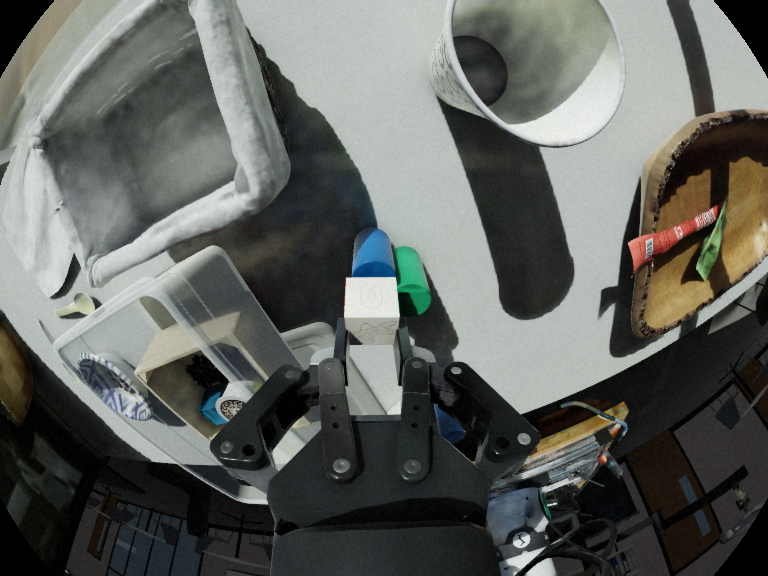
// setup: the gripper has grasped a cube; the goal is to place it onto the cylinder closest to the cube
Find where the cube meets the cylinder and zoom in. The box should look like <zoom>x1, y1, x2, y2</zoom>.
<zoom>310, 220, 430, 340</zoom>
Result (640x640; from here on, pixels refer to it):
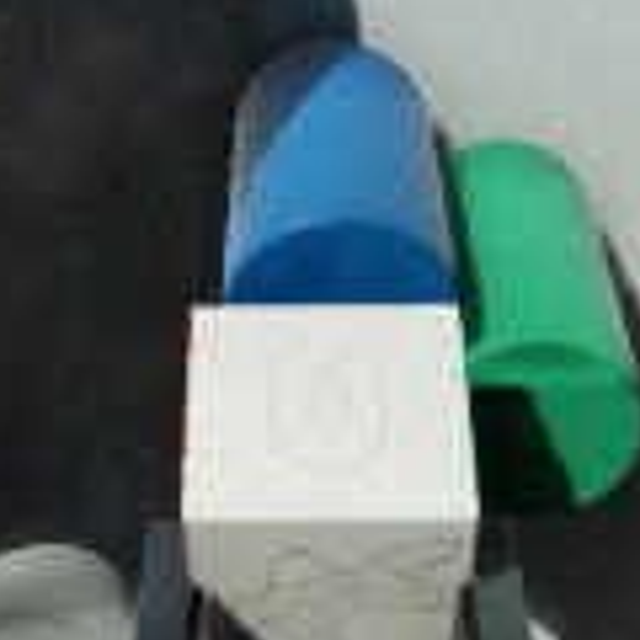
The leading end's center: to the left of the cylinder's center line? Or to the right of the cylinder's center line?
left
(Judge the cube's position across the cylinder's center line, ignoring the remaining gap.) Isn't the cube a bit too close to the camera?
No
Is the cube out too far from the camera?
Yes
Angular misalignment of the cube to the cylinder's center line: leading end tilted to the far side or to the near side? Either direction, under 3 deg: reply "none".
near side
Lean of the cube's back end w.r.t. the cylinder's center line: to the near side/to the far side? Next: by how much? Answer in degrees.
far side, 16 deg
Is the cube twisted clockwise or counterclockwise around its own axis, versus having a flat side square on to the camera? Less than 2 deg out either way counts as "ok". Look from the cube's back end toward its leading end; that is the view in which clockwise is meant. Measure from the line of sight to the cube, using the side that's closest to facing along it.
ok
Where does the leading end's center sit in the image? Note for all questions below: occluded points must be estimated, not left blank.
(326, 388)
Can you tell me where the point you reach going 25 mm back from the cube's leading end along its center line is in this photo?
(329, 560)
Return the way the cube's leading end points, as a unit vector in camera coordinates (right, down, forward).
[-0.04, -0.75, 0.67]
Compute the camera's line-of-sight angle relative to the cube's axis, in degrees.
49 deg
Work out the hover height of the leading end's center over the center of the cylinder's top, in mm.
8 mm
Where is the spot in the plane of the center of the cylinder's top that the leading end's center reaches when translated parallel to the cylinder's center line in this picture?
(325, 355)
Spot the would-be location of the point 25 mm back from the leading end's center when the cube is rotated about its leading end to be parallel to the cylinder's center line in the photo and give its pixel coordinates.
(328, 516)
